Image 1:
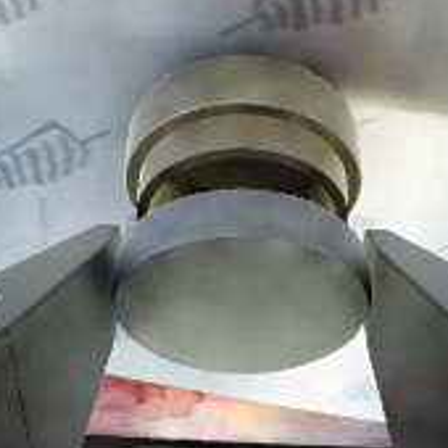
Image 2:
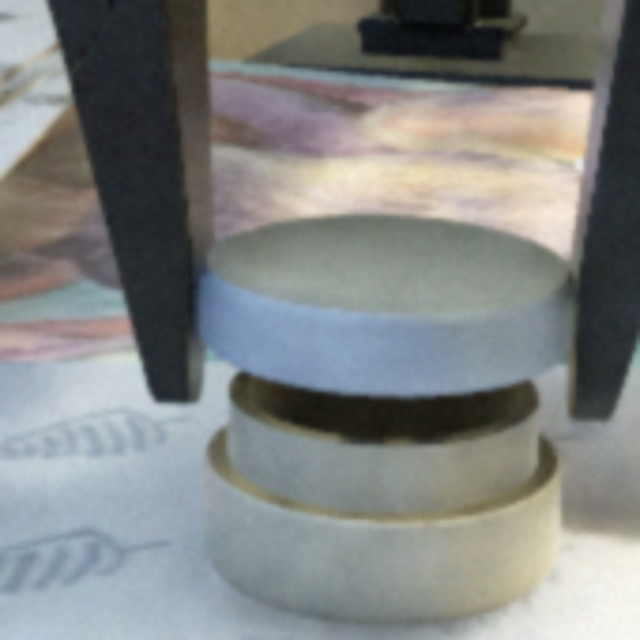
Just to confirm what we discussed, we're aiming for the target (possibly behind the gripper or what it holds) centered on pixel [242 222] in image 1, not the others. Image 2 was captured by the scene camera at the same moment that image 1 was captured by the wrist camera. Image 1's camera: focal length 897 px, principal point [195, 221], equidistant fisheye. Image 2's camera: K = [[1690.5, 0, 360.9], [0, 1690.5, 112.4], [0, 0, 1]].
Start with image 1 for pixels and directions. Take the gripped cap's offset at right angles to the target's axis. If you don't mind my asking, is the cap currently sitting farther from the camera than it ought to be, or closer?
farther
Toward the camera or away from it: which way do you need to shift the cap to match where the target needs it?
Toward
